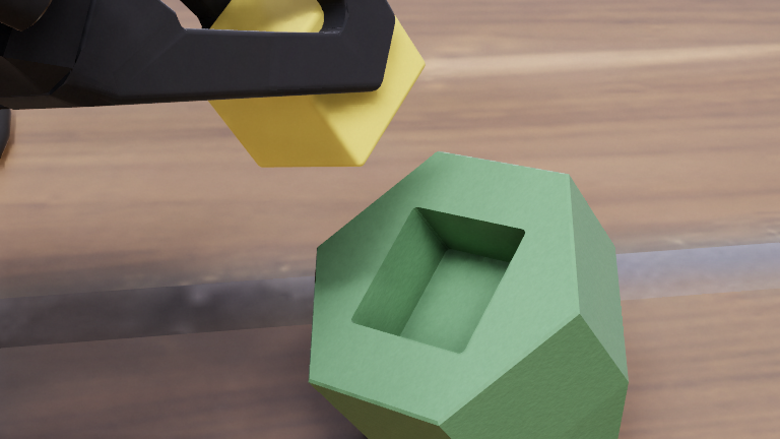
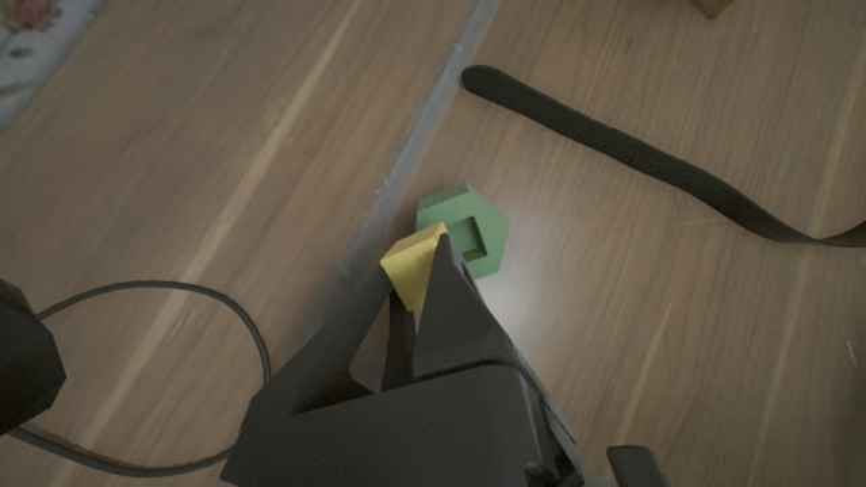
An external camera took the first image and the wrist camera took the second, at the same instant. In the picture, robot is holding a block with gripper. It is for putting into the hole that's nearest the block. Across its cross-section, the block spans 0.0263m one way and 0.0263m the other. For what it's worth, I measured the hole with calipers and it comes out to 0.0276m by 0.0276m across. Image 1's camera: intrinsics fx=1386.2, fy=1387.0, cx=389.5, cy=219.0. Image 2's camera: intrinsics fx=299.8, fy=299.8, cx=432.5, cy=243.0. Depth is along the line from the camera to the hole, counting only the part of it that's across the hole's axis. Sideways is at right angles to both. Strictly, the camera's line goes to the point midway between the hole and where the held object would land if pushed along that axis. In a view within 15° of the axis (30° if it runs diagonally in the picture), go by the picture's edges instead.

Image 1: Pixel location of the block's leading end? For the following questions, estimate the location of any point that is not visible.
(343, 117)
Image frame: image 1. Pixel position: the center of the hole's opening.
(437, 276)
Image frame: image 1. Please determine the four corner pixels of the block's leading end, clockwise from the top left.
(324, 71), (429, 64), (364, 169), (258, 169)
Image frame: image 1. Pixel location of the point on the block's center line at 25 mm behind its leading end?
(271, 16)
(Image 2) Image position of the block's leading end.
(431, 254)
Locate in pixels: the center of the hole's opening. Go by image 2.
(459, 243)
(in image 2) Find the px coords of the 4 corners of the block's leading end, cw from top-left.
(396, 241), (442, 220), (466, 267), (420, 285)
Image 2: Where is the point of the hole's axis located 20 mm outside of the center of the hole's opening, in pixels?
(461, 258)
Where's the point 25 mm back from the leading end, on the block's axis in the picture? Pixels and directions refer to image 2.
(420, 275)
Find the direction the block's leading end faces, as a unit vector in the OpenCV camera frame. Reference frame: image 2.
[0.17, -0.32, 0.93]
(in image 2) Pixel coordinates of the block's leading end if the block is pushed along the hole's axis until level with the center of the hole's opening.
(432, 232)
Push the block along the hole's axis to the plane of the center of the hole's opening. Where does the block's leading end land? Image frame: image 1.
(417, 211)
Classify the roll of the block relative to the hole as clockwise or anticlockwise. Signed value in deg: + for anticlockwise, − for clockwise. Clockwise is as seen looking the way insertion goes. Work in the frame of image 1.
5.9
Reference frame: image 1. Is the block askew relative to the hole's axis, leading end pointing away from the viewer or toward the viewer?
toward
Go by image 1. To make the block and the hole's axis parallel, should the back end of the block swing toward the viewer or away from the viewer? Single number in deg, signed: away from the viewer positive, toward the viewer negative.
-9.4
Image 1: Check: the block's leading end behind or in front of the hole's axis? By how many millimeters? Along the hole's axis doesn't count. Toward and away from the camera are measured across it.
behind, 17 mm
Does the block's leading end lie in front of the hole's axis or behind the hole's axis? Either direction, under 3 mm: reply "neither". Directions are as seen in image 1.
behind
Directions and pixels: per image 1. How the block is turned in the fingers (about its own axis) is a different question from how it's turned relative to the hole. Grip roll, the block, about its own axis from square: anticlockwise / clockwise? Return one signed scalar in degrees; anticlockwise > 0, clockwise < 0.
1.2
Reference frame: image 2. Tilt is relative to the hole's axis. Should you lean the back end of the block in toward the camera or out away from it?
away
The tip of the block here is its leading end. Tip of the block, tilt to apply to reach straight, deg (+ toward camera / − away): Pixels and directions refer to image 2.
4.8°
